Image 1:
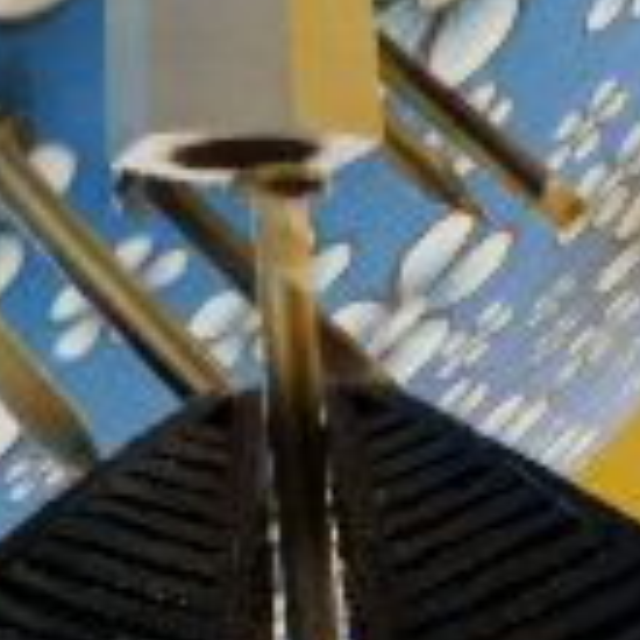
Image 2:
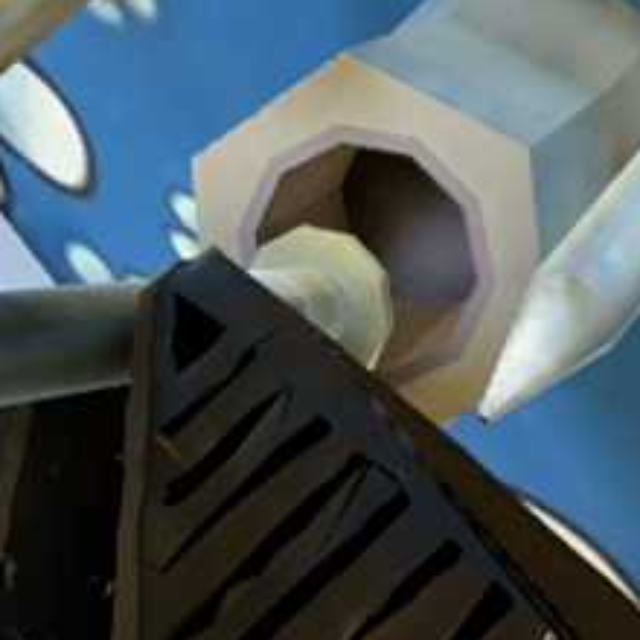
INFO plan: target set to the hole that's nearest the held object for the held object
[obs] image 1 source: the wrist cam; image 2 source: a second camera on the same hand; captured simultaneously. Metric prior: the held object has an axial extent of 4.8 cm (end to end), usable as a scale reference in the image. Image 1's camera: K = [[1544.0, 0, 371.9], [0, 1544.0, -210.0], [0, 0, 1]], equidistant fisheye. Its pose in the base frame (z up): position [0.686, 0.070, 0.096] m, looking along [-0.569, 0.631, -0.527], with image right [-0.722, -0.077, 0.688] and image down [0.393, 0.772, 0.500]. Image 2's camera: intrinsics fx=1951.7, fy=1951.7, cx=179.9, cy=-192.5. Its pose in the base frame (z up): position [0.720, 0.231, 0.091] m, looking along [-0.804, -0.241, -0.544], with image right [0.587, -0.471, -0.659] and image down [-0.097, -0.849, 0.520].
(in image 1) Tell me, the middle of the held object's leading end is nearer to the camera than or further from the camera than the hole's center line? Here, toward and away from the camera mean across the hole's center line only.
Nearer
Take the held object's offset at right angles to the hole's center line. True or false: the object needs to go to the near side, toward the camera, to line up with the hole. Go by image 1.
False
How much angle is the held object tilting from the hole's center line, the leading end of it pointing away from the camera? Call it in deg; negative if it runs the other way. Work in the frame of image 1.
-10
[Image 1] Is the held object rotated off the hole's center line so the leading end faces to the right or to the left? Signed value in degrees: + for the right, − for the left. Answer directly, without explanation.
-1
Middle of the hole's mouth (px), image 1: (244, 155)
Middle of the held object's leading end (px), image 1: (276, 164)
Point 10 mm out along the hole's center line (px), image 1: (250, 269)
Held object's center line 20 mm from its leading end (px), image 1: (293, 397)
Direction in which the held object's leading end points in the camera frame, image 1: [-0.08, -0.96, 0.27]
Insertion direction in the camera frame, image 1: [-0.08, -0.90, 0.43]
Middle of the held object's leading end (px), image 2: (329, 305)
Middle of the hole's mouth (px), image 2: (363, 256)
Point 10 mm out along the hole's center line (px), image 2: (313, 291)
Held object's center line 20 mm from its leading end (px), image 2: (181, 324)
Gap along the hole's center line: 1.3 mm
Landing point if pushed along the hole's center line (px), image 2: (335, 300)
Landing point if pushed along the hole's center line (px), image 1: (275, 149)
